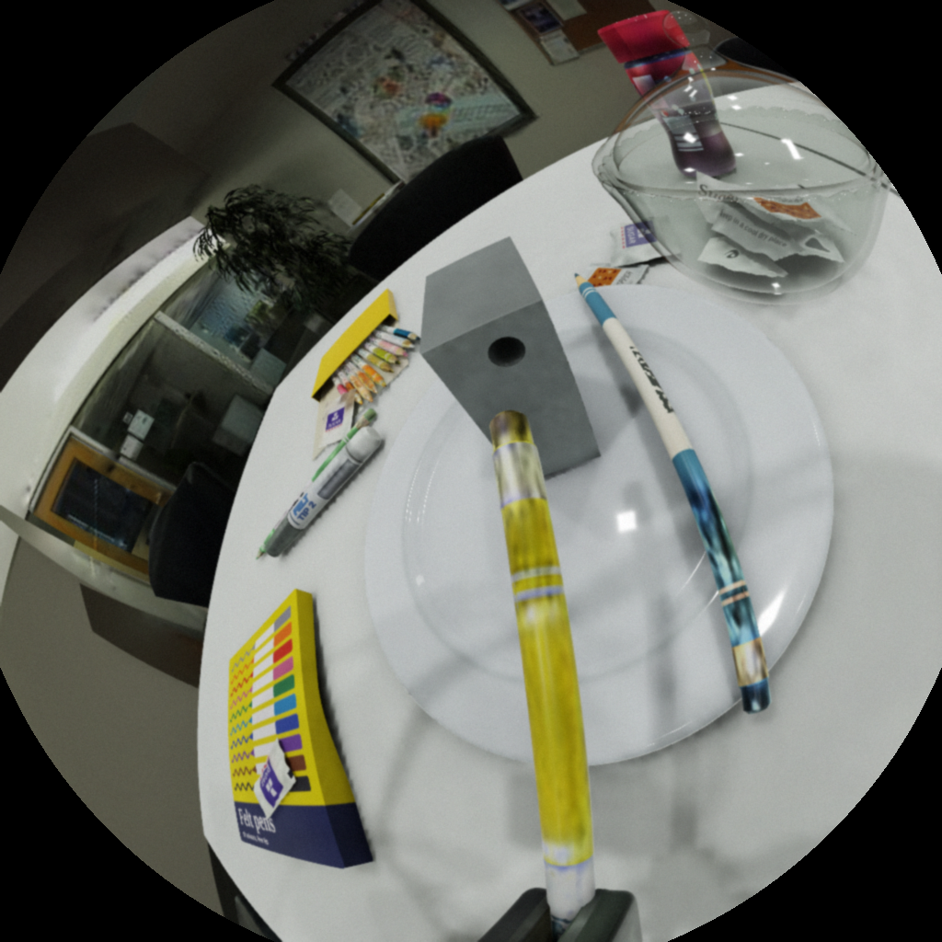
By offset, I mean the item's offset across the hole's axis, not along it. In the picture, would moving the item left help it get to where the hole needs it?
No
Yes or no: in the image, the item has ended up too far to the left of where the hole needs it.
Yes
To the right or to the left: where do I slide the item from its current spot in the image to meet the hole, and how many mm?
To the right, 2 mm
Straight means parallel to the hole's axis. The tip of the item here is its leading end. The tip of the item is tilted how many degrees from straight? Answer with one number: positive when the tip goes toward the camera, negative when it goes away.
+6.6°
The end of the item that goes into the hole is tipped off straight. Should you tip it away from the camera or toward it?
away
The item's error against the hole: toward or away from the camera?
Toward
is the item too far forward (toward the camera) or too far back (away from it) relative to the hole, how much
too far forward, 5 mm
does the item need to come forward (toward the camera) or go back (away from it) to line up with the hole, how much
back, 5 mm
